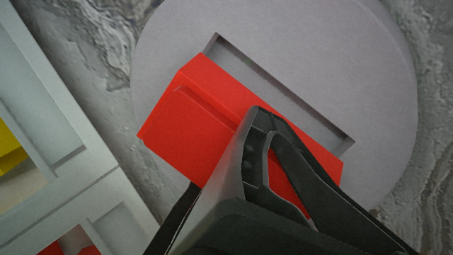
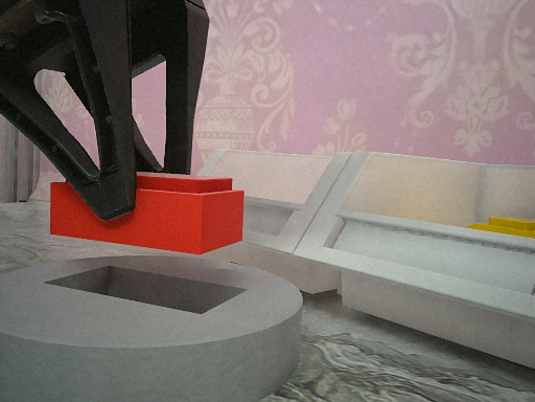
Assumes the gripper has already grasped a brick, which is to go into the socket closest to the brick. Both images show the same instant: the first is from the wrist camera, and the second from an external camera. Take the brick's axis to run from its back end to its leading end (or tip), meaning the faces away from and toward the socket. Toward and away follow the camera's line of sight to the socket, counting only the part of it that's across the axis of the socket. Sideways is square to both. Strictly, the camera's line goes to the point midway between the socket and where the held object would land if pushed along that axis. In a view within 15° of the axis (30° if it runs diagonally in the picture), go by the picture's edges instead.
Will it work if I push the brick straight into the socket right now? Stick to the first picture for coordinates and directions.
Yes. It's lined up and straight, so guide it straight in.
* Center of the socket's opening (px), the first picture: (259, 118)
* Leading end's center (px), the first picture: (247, 137)
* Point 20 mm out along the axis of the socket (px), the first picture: (245, 141)
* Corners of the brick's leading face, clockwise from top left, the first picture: (200, 51), (344, 163), (290, 213), (159, 113)
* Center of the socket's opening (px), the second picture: (147, 286)
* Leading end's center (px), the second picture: (147, 237)
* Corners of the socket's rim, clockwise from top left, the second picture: (42, 282), (108, 265), (248, 289), (201, 314)
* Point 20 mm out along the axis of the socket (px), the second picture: (149, 234)
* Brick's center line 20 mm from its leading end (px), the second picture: (148, 184)
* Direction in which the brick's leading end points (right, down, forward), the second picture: [-0.05, 0.99, 0.09]
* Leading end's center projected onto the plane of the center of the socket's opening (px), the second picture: (145, 287)
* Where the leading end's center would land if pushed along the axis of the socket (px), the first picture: (261, 115)
